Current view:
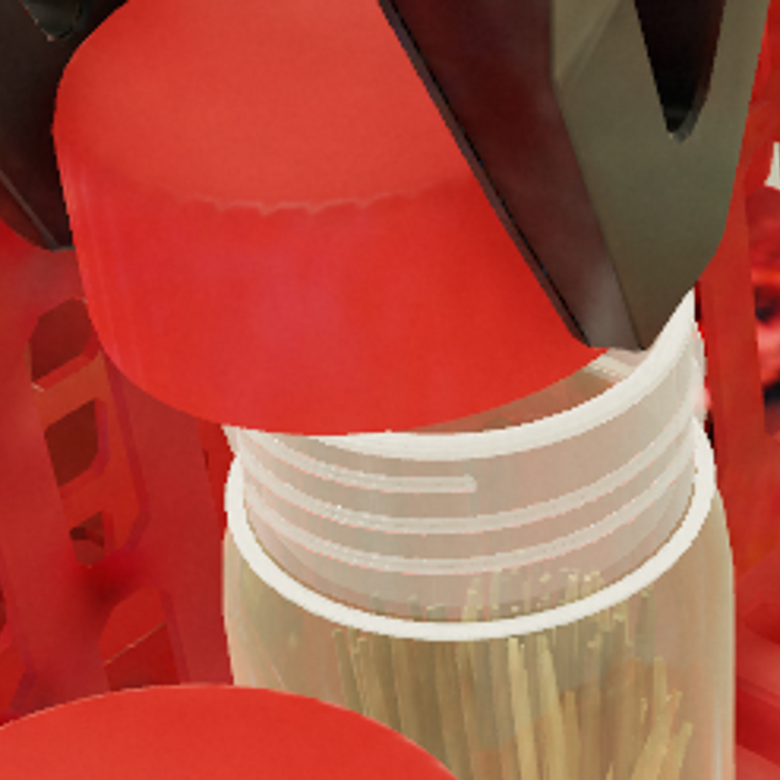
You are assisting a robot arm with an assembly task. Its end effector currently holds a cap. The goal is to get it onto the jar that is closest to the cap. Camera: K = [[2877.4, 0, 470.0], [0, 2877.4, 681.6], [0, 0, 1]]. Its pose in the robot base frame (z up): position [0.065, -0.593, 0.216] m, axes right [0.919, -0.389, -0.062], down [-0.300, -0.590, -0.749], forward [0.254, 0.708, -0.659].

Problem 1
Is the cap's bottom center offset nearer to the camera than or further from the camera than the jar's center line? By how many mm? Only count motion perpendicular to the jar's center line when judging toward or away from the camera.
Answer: further, 1 mm
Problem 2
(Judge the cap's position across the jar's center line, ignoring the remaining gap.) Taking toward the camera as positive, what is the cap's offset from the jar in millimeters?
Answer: -1 mm
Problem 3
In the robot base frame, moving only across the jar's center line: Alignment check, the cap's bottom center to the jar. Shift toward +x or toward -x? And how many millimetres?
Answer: +x, 4 mm
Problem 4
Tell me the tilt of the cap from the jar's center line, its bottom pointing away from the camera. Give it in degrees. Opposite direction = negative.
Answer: -1
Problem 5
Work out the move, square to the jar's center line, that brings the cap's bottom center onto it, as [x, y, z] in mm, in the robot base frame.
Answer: [4.3, -2.2, 0.0]
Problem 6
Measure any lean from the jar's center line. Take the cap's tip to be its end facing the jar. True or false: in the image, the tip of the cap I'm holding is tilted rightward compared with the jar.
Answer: True
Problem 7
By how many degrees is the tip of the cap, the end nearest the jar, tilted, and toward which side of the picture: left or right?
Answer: 4° to the right
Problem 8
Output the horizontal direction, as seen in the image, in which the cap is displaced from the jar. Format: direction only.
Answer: left
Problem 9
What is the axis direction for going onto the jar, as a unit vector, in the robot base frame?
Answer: [0.00, 0.00, -1.00]
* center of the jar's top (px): [455, 303]
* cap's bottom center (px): [385, 258]
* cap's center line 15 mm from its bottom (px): [353, 72]
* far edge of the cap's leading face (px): [374, 109]
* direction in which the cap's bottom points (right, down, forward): [0.12, 0.75, 0.65]
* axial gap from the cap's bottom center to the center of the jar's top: 4 mm
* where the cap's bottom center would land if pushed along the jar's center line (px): [389, 304]
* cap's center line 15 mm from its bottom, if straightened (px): [367, 72]
